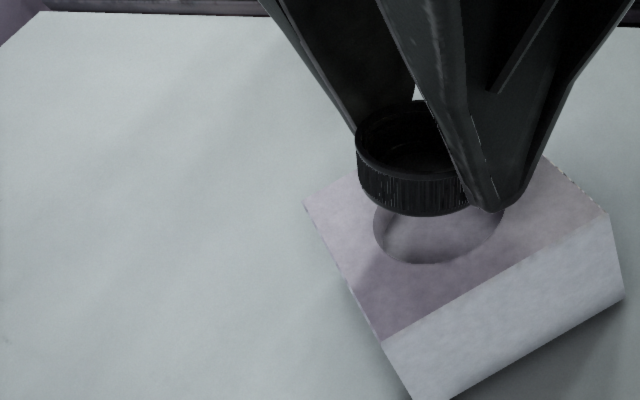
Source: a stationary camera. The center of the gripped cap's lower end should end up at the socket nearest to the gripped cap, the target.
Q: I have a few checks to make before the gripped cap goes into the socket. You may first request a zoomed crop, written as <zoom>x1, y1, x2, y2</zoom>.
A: <zoom>300, 50, 540, 290</zoom>
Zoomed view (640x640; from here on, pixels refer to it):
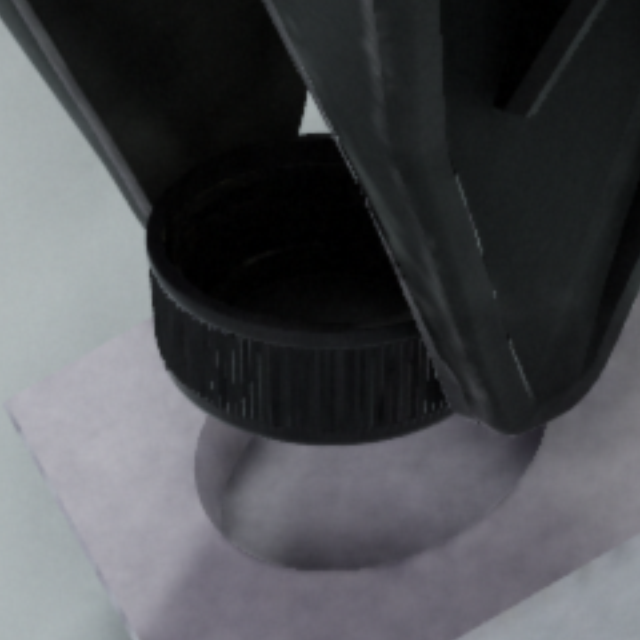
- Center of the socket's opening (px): (366, 427)
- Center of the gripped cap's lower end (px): (330, 348)
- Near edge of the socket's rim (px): (419, 553)
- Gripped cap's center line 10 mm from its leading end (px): (330, 250)
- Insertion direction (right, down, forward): [0.38, 0.67, 0.64]
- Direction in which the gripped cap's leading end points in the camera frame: [0.08, 0.79, 0.60]
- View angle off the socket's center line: 46 degrees
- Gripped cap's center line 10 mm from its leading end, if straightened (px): (294, 265)
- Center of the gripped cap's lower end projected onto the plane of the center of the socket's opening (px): (364, 429)
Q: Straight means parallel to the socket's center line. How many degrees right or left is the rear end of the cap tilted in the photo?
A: 18° right.
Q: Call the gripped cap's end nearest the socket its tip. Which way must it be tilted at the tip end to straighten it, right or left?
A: right
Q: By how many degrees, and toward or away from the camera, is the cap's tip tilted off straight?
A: 4 degrees, toward the camera.
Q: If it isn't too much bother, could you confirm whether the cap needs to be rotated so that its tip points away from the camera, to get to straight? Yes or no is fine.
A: Yes
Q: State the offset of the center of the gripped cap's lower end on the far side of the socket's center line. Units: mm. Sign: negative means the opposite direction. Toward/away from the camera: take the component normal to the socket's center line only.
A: 0
